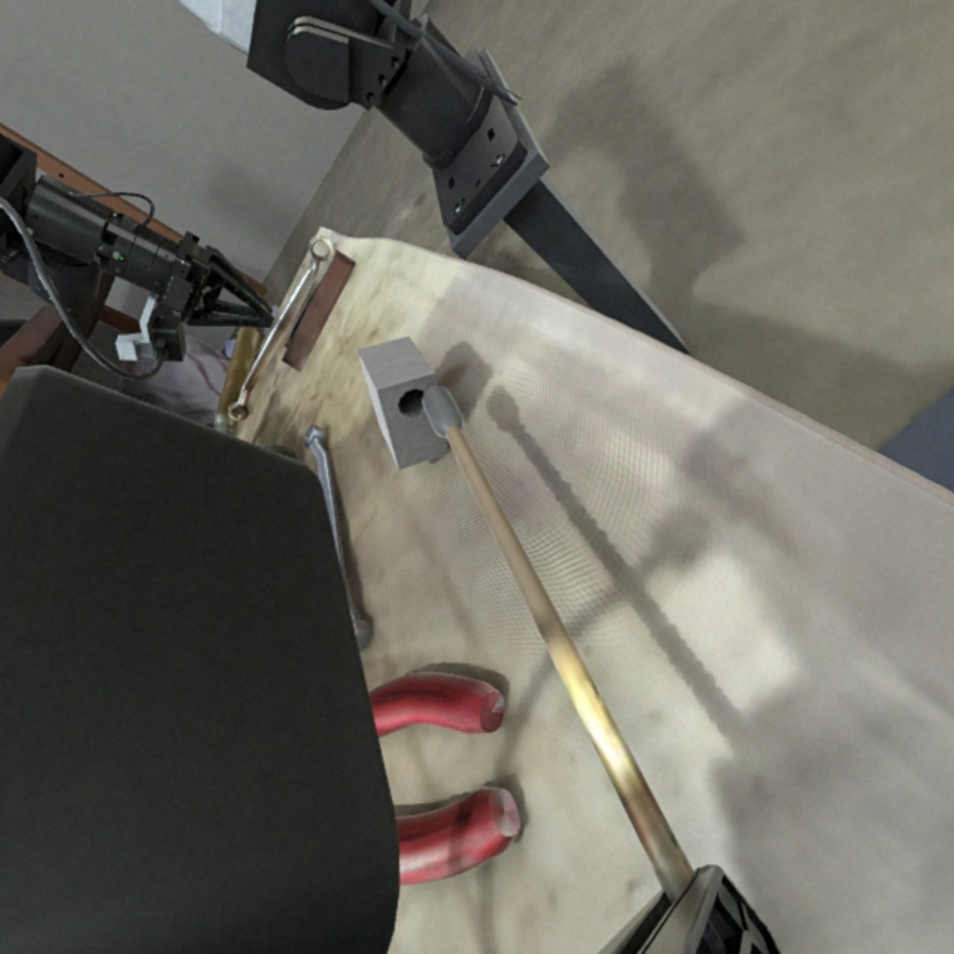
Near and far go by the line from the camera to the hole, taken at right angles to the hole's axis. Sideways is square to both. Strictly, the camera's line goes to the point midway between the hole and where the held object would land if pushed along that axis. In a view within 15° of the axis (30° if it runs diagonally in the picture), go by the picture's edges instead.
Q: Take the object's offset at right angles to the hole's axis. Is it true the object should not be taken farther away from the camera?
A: No
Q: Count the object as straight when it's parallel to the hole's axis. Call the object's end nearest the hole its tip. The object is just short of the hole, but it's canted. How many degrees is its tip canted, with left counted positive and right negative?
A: -4°
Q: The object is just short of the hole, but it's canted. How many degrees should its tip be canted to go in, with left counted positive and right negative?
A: +4°
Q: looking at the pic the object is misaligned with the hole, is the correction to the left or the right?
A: to the left
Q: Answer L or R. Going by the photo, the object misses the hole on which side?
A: R
